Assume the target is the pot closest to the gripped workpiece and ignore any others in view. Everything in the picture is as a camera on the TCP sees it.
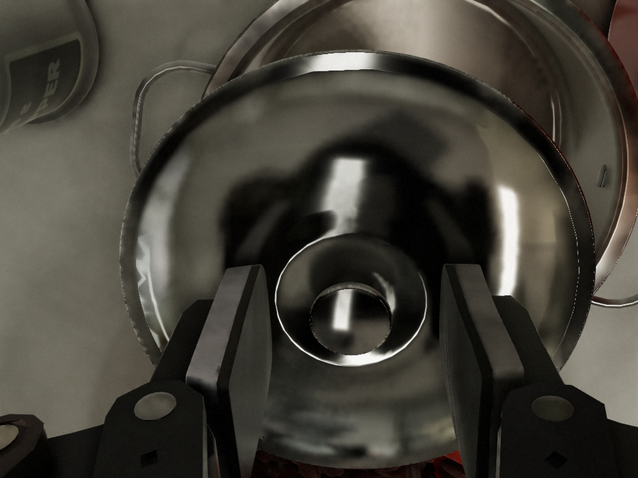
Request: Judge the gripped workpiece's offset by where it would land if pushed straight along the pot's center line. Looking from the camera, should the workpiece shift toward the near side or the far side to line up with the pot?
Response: Near side
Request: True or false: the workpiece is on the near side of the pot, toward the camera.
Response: False
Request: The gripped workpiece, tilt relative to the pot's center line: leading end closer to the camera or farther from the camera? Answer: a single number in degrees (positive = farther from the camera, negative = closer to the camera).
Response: 0
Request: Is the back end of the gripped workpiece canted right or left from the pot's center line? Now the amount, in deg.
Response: right, 1°
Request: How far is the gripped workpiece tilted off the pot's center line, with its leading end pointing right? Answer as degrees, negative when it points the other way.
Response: -1
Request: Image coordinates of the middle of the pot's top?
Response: [408, 196]
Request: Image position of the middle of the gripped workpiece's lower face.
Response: [351, 290]
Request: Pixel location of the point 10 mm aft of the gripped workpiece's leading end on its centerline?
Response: [350, 316]
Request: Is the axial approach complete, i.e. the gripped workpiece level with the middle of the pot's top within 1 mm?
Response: no
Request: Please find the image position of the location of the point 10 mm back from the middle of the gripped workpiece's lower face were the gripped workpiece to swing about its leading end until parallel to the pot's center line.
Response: [349, 317]
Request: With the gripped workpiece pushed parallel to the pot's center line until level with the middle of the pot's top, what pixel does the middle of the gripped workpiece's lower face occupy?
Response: [355, 242]
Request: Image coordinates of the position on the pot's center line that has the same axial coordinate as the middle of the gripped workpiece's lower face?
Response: [412, 239]
